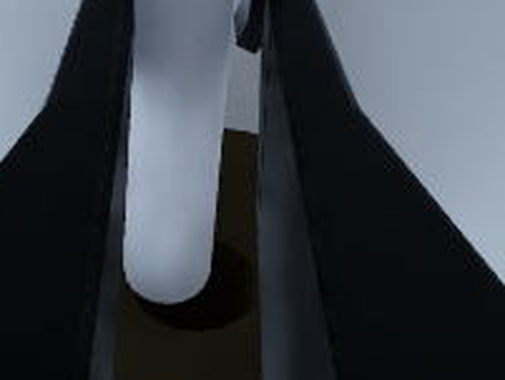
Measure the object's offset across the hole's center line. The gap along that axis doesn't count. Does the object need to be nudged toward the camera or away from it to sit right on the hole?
Away from it
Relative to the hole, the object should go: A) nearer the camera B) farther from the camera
B
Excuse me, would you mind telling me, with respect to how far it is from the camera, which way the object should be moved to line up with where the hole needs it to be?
Farther from the camera
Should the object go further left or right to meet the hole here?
right
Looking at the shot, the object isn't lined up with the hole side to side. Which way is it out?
Left
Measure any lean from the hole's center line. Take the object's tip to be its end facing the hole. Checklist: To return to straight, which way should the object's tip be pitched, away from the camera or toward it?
The tip should be pitched 9° toward the camera.
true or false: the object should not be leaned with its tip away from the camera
true
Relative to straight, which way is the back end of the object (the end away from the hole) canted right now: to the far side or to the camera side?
Camera side
